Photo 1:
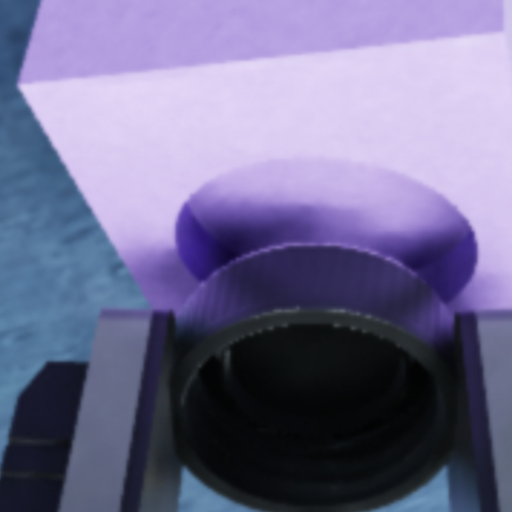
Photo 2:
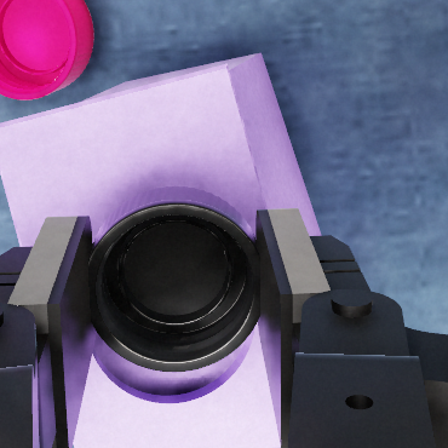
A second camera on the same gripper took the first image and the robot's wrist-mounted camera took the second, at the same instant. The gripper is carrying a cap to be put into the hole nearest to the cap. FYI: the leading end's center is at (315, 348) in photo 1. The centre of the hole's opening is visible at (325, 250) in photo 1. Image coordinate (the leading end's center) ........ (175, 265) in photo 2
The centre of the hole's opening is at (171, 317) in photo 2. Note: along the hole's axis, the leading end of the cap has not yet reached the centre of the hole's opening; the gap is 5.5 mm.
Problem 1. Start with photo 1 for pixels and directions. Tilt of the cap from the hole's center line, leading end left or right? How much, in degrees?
Left, 3°
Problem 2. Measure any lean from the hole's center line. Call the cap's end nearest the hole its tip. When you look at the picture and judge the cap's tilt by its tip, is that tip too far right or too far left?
The tip is too far left.
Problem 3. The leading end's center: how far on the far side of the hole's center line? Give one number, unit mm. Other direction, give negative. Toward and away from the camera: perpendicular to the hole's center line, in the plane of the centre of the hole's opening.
9.6
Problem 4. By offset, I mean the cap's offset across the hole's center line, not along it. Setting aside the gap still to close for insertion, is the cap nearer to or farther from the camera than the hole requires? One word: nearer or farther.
farther
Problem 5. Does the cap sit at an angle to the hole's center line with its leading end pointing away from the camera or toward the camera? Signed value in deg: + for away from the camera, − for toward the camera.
17
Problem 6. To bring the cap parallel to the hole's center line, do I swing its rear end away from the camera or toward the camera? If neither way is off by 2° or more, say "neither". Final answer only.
Away
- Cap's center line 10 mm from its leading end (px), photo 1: (313, 418)
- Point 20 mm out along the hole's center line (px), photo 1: (306, 432)
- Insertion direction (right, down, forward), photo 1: [0.12, -0.71, 0.69]
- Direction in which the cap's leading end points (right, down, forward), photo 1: [0.06, -0.48, 0.87]
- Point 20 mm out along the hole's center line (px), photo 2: (179, 335)
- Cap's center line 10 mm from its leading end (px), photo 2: (175, 288)
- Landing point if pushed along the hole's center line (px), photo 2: (173, 262)
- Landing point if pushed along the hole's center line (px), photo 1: (320, 302)
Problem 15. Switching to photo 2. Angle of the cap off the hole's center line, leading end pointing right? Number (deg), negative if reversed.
4
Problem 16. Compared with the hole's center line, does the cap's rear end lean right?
No
